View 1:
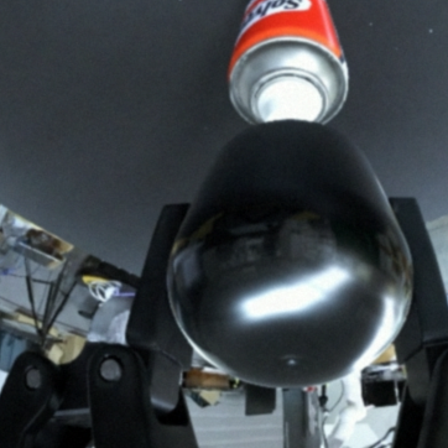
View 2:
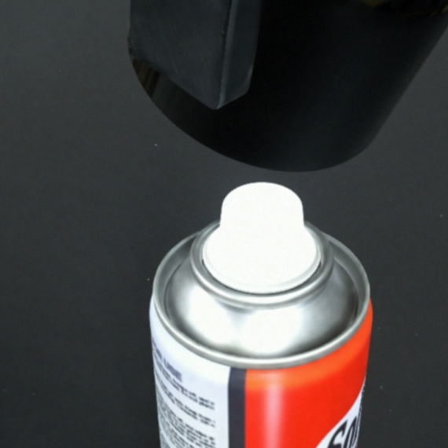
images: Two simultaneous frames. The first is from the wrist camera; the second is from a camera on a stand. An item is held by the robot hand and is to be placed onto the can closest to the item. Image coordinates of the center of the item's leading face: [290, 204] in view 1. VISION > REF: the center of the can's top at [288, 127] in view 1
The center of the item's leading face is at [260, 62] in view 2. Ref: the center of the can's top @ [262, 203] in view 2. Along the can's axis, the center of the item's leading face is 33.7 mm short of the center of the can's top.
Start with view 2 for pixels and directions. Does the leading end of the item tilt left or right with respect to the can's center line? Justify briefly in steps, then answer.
Leading end at [260, 62]
10 mm back along its center line: [278, 25]
If it were straight, that would be at [261, 13]
The difference has a component of 17.5 px right
At about 5.39 px/mm, that's 17.5 / 5.39 = 3.2 mm
Its tail end leans asin(3.2 / 10) = 19° that way, so its leading end points left
Final answer: Left

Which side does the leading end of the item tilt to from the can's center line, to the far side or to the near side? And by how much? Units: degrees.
16° to the far side

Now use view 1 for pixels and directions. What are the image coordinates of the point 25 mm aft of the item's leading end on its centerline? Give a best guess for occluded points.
[290, 259]

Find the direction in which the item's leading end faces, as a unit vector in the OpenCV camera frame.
[-0.01, -0.48, 0.88]

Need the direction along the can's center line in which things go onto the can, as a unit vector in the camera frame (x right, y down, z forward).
[-0.02, -0.81, 0.59]

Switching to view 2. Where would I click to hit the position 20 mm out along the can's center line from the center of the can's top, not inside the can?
[263, 124]

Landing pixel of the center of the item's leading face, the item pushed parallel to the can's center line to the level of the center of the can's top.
[258, 202]

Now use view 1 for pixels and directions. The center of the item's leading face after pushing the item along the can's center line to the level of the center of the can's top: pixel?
[289, 128]
